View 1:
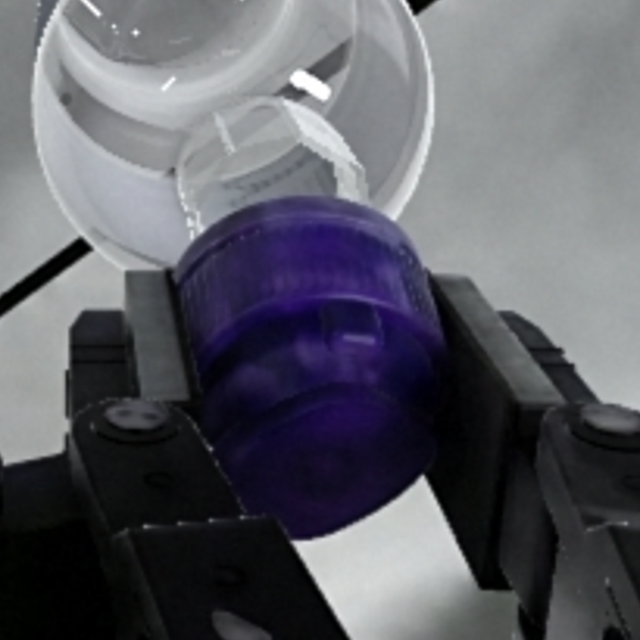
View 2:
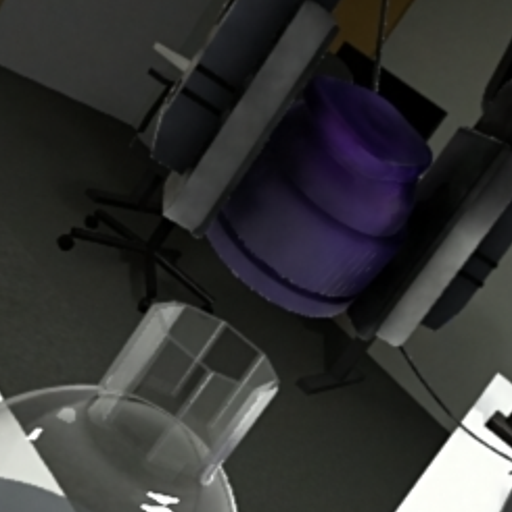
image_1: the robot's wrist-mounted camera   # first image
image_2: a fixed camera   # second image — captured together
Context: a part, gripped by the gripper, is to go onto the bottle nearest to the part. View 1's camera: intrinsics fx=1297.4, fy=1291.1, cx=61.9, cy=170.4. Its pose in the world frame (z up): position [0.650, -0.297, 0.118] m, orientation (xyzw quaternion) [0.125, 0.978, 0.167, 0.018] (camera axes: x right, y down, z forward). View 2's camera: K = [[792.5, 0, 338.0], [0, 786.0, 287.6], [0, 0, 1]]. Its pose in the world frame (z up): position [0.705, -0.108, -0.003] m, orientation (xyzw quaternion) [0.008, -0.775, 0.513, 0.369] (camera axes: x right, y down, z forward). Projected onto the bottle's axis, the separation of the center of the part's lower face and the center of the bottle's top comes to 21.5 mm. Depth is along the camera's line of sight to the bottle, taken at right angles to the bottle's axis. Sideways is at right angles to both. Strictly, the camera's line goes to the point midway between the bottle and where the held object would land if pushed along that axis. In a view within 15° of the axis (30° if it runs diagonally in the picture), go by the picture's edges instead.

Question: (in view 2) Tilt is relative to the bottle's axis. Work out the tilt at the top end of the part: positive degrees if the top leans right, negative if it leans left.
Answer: +4.3°
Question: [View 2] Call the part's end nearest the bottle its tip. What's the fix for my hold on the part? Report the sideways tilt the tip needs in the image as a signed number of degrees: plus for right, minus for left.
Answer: 4.3°
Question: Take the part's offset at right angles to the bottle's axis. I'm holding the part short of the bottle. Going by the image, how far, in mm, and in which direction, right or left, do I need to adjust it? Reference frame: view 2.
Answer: 2 mm, right
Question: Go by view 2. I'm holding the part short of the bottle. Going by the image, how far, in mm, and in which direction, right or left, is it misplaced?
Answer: 2 mm, left
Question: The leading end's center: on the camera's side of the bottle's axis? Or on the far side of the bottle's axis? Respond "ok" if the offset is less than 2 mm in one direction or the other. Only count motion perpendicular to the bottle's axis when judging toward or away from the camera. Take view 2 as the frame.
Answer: ok
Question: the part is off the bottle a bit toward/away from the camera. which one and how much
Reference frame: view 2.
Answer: toward, 1 mm
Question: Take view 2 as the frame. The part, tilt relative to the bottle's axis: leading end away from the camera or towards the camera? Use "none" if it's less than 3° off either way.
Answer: Away
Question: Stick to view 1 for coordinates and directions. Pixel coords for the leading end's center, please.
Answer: (294, 293)
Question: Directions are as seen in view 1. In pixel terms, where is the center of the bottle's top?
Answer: (280, 223)
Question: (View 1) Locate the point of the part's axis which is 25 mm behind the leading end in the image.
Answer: (324, 449)
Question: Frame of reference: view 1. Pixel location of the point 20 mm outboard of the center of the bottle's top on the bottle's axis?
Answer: (306, 281)
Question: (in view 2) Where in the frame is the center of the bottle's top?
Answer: (217, 344)
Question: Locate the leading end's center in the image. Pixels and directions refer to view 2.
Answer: (278, 245)
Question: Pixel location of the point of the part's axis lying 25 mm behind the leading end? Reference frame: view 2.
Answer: (367, 139)
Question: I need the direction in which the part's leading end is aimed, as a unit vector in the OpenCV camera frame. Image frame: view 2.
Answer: [-0.60, 0.64, 0.49]
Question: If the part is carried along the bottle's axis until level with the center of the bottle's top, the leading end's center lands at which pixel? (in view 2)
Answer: (209, 341)
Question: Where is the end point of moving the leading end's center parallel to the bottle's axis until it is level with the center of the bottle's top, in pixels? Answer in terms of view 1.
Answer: (267, 229)
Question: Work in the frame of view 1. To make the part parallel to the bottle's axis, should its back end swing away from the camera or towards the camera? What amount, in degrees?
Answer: Towards, 17.0°
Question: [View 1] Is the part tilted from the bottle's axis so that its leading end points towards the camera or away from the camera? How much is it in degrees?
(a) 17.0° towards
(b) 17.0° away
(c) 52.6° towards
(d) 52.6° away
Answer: a
